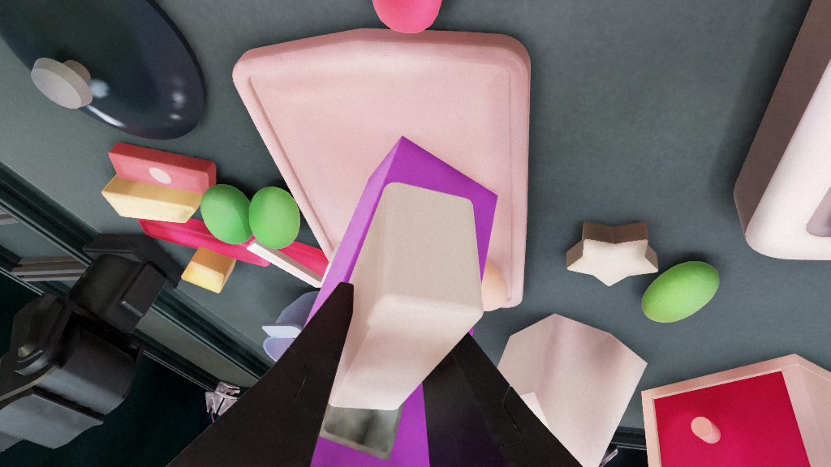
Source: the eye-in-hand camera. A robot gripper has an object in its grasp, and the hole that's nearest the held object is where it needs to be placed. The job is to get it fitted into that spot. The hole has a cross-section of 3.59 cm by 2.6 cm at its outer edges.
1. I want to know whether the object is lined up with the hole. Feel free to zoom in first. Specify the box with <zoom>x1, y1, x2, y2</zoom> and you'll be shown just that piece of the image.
<zoom>210, 87, 590, 467</zoom>
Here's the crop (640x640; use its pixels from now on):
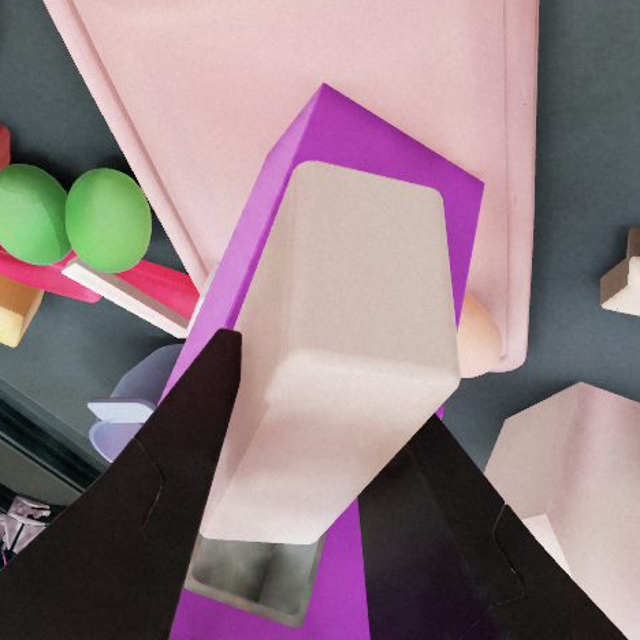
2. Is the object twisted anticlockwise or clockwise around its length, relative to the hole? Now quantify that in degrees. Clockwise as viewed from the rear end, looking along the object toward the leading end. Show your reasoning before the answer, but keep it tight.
Across its leading end, its midline runs from (207, 454) to (314, 466)
Matched to the hole, that would run from (209, 442) to (313, 479)
So it's rolled about 13° anticlockwise
Answer: anticlockwise, 13°
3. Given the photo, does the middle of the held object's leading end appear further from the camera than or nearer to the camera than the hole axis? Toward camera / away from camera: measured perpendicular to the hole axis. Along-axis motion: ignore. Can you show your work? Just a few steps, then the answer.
Leading end at (261, 460), hole at (269, 517)
Gap along the axis ≈ 19.0 mm
Pushed straight in, it lands at (227, 480)
Its miss has a component of 25.1 px nearer to the camera
Scale that way ≈ 4.19 px/mm
Offset = 25.1 / 4.19 = 6.0 mm
Answer: nearer
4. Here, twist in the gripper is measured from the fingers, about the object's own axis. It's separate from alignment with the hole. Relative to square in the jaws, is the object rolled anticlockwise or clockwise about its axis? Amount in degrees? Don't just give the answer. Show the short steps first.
Across its leading end, its midline runs from (207, 454) to (314, 466)
Square in the fingers, that would run from (207, 451) to (314, 470)
So it's rolled about 4° anticlockwise
Answer: anticlockwise, 4°
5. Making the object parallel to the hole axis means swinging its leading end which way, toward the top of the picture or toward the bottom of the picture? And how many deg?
up, 12°
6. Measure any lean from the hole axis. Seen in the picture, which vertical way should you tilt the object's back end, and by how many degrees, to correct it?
Down, 12°
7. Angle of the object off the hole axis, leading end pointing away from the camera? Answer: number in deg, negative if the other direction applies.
6
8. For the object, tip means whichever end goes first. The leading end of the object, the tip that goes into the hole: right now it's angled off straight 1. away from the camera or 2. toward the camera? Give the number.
1
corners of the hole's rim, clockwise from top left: (244, 421), (338, 465), (297, 621), (188, 577)
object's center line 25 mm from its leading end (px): (293, 409)
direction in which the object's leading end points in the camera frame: [-0.31, 0.58, 0.75]
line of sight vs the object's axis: 25°
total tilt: 13°
